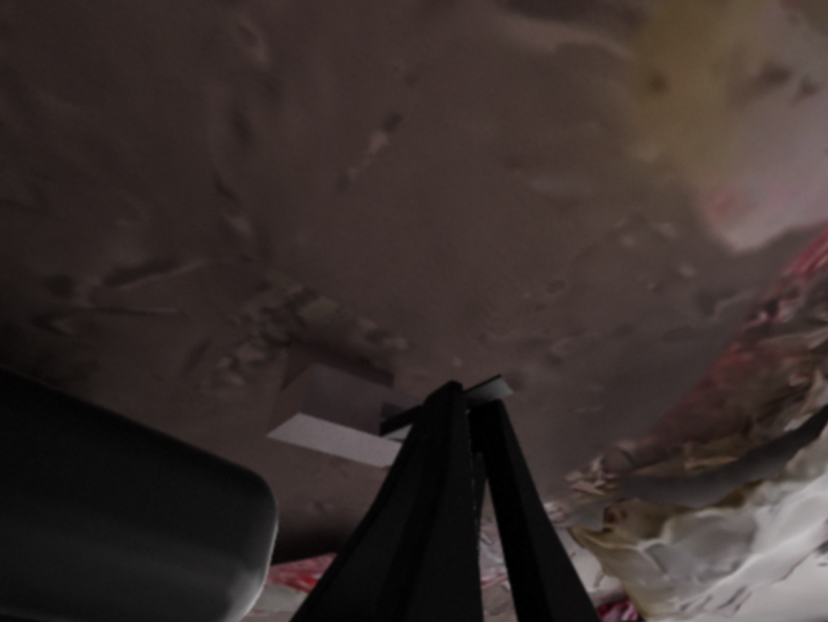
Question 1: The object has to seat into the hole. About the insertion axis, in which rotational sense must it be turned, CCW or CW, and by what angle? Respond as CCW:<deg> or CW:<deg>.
CW:12.9
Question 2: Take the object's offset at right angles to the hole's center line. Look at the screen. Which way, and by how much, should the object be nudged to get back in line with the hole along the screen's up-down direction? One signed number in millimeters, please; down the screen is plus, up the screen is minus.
-5 mm
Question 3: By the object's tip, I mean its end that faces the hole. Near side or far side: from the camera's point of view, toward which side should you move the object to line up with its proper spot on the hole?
Far side
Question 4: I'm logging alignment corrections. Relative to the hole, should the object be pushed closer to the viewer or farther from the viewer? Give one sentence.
It should be pushed farther from the viewer.
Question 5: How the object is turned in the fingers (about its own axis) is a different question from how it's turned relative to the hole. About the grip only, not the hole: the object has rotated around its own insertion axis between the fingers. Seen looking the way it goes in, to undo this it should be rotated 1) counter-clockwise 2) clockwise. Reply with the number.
2
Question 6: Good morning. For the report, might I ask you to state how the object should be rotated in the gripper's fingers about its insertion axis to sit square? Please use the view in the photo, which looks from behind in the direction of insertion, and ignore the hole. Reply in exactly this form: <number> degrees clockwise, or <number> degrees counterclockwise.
14.4 degrees clockwise
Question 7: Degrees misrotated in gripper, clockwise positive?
-14.4°
